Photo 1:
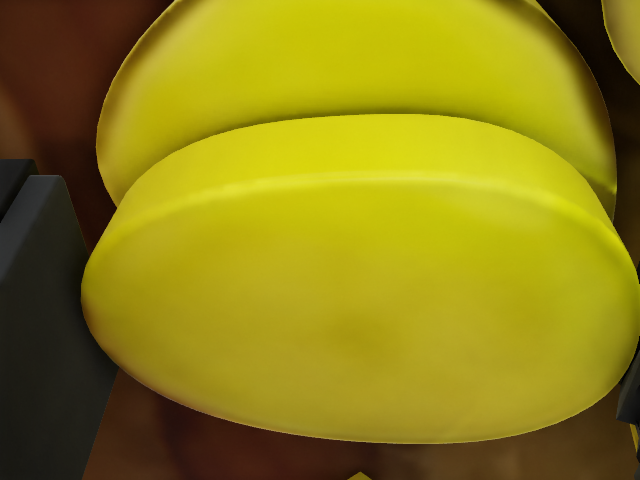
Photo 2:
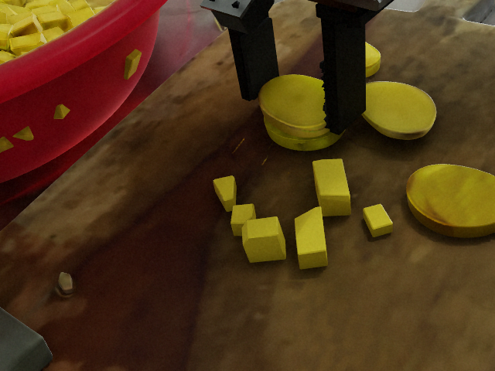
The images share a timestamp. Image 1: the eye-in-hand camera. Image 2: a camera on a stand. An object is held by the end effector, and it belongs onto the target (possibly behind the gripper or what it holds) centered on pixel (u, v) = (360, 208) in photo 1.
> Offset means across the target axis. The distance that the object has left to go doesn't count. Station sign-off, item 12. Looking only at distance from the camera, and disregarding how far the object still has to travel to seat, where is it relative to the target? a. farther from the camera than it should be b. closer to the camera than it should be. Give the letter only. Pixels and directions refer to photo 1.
a
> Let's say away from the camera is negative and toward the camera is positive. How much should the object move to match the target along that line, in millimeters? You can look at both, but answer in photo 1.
+5 mm
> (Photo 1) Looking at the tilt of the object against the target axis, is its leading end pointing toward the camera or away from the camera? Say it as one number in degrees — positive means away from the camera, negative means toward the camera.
-4
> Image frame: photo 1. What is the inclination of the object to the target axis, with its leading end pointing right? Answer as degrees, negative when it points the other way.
-1
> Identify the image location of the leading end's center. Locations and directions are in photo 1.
(360, 262)
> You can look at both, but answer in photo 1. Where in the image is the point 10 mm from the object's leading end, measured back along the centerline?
(360, 333)
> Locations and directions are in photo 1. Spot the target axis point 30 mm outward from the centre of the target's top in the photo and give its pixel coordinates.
(357, 443)
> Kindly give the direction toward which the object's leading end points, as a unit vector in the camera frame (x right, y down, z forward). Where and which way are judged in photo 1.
[0.04, -0.71, 0.70]
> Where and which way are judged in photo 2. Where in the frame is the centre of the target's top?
(305, 110)
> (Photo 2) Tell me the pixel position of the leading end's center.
(300, 111)
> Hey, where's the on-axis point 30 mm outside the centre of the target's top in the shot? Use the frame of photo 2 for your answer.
(301, 71)
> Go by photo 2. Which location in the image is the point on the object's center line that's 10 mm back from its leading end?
(298, 99)
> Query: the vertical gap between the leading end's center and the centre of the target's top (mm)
3 mm
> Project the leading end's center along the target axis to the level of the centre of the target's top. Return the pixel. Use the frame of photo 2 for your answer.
(300, 115)
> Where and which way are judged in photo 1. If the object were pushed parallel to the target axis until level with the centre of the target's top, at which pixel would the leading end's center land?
(361, 244)
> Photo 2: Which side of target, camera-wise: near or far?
Near.
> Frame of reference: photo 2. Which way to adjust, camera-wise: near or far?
Far.
